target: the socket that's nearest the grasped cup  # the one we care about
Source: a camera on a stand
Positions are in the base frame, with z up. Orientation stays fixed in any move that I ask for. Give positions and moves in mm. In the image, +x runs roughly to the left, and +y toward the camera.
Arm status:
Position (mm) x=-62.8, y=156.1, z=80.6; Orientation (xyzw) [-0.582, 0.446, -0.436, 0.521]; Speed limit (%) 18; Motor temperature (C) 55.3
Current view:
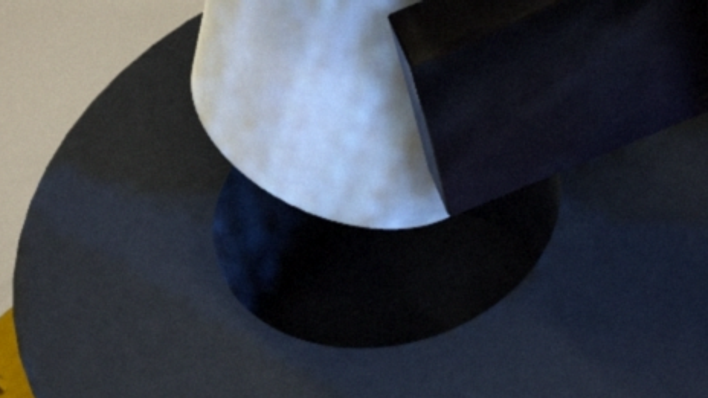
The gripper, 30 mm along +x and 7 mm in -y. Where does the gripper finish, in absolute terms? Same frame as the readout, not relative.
x=-32.8, y=149.1, z=80.6
